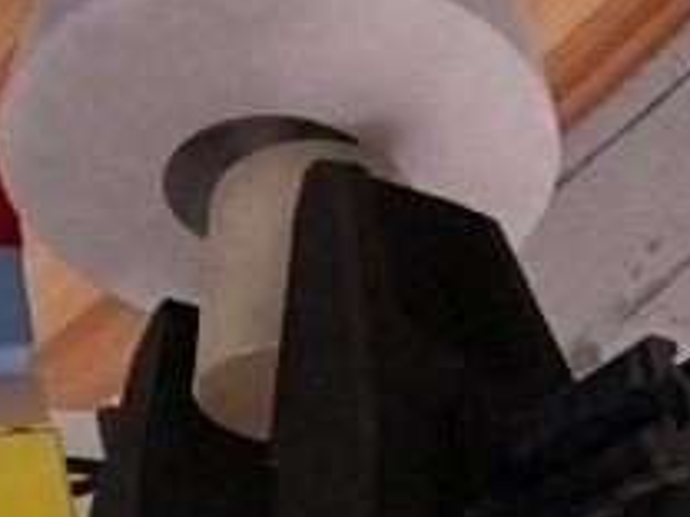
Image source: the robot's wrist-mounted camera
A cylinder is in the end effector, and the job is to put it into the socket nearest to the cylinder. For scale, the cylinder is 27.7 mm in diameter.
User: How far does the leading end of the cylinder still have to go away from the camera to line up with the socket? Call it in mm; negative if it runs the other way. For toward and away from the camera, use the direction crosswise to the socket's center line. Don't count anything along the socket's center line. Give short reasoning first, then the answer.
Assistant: Leading end at (314, 206), socket at (274, 192)
Gap along the axis ≈ 0.6 mm
Pushed straight in, it lands at (314, 202)
Its miss has a component of 9.2 px away from the camera
Scale that way ≈ 4.65 px/mm
Offset = 9.2 / 4.65 = 2.0 mm
Final answer: -2.0
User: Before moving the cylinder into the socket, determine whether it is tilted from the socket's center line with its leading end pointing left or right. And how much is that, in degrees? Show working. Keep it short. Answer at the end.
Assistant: Leading end at (314, 206)
10 mm back along its center line: (314, 266)
If it were straight, that would be at (313, 265)
The difference has a component of 1.0 px right
At about 7.84 px/mm, that's 1.0 / 7.84 = 0.1 mm
Its back end leans asin(0.1 / 10) = 1° that way, so its leading end points left
Final answer: Left, 1°
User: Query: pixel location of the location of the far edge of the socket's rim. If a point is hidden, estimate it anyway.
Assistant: (273, 257)
